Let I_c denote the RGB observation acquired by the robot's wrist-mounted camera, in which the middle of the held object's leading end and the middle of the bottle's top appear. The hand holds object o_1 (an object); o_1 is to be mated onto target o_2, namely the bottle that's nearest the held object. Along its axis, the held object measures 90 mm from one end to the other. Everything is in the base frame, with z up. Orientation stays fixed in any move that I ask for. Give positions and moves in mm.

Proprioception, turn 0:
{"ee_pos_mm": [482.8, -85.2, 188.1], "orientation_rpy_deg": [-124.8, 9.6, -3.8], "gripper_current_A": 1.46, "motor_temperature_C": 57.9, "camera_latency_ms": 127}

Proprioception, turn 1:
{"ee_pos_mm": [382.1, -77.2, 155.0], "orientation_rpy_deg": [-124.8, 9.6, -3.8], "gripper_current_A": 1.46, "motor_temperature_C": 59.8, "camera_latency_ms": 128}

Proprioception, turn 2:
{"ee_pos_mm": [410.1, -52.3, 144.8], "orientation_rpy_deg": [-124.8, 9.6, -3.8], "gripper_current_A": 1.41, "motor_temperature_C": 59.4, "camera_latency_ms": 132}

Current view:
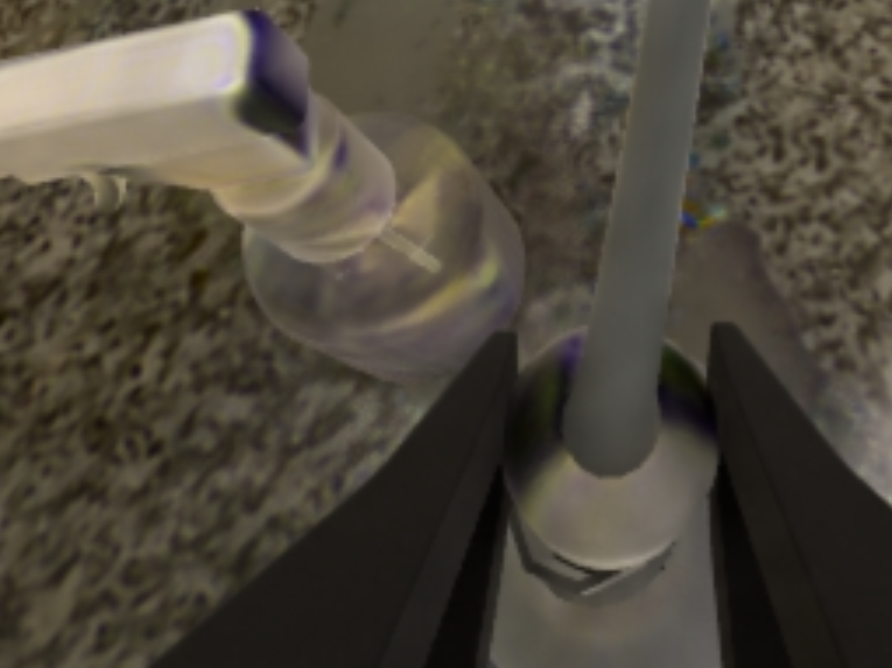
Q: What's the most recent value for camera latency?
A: 132 ms

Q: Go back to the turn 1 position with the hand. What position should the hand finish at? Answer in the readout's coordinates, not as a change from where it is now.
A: [382.1, -77.2, 155.0]
